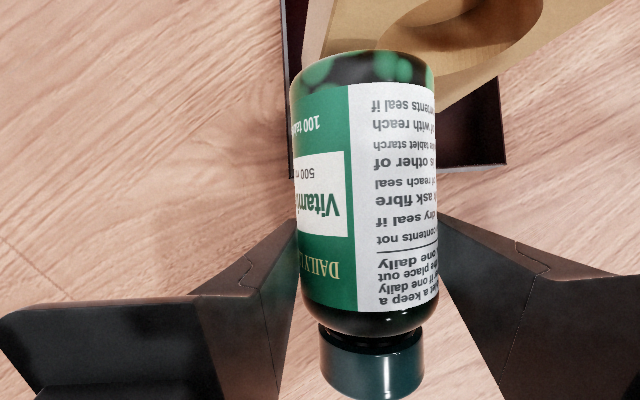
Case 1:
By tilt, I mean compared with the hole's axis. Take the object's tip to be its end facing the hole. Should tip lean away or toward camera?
away
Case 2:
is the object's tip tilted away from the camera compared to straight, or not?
no
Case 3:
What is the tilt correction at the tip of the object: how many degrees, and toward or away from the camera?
5° away from the camera
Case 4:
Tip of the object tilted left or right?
Right
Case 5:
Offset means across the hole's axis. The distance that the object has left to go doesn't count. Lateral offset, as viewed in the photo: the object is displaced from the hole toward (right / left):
Left
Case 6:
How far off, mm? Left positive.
30.6 mm
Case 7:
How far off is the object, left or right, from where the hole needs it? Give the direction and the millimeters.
30.6 mm left
